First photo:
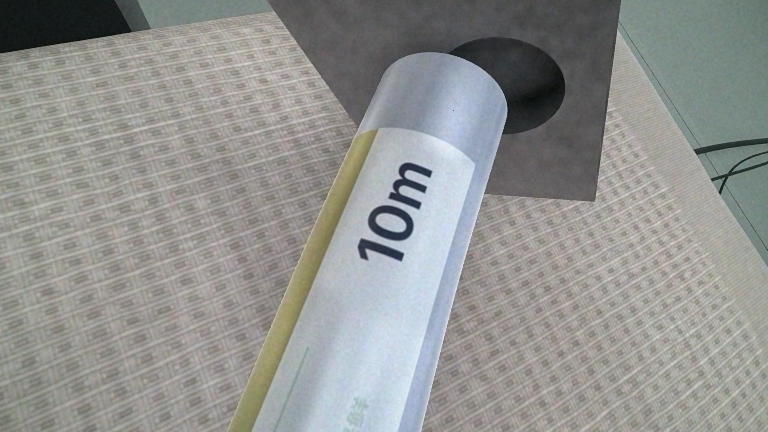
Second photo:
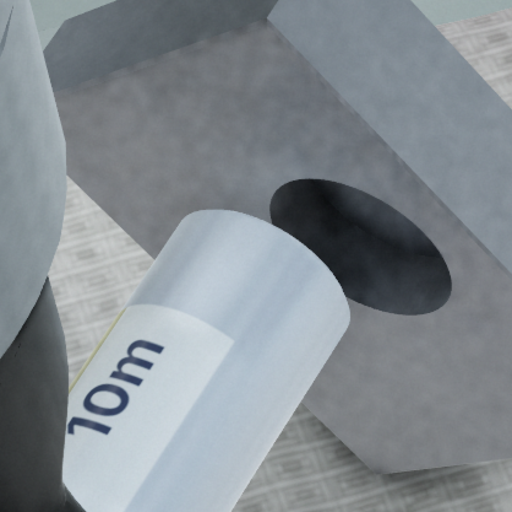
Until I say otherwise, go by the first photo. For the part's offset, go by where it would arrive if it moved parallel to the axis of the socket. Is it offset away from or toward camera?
Toward

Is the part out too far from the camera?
No

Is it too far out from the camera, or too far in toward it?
Too far in toward the camera, 3 mm.

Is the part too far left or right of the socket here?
left

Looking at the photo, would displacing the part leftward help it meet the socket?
No

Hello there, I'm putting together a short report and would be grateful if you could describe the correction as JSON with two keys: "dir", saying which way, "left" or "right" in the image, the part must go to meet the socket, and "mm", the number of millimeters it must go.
{"dir": "right", "mm": 14}
